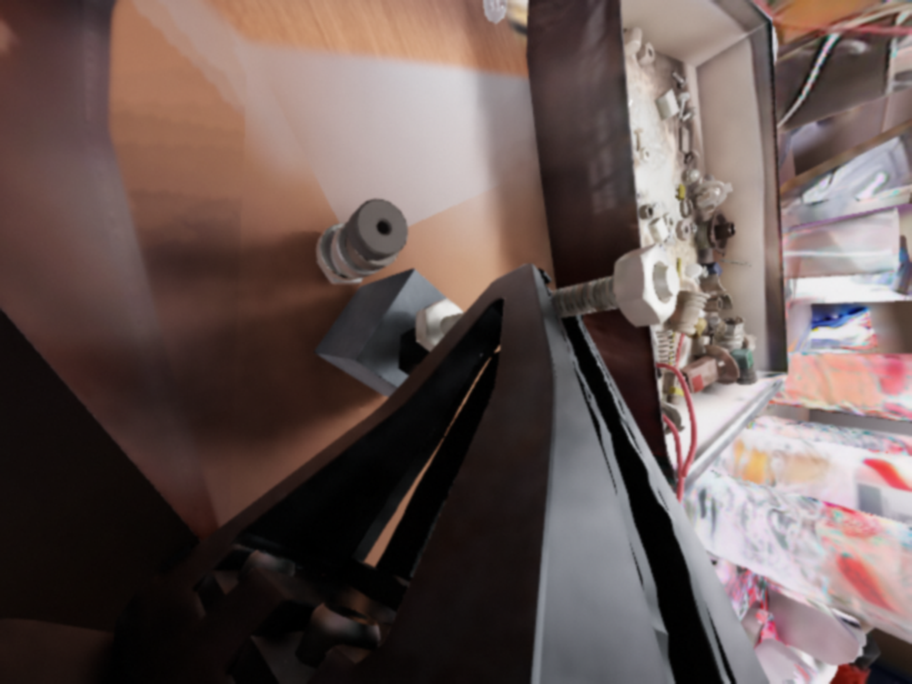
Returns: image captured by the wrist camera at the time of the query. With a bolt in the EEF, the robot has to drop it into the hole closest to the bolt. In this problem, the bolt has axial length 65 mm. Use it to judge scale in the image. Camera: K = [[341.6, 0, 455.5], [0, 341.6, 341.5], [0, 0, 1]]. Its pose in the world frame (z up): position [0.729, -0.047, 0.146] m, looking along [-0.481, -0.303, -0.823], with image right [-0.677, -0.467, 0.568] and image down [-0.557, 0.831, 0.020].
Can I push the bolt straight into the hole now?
No. Tilt the bolt's rear end 6 degrees down in the image and 2 degrees toward the camera, pivoting on its leading end. Move the bolt 7.6 mm down in the image. Then slide it straight in.

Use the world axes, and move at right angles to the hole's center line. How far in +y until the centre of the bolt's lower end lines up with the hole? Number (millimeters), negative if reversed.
5.9

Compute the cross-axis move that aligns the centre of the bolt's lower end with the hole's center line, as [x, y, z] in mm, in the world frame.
[-5.0, 5.9, 0.0]

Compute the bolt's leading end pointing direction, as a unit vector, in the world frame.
[-0.02, 0.11, -0.99]

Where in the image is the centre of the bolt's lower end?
(436, 328)

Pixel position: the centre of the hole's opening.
(424, 352)

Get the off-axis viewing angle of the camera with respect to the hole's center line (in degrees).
30 degrees

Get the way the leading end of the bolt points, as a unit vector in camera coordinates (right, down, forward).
[-0.60, 0.08, 0.80]

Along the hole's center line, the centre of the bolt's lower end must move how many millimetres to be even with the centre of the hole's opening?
8.4 mm

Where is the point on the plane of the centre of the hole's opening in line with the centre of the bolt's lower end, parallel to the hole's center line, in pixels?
(422, 329)

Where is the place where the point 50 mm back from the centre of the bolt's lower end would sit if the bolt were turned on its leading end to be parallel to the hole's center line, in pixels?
(576, 325)
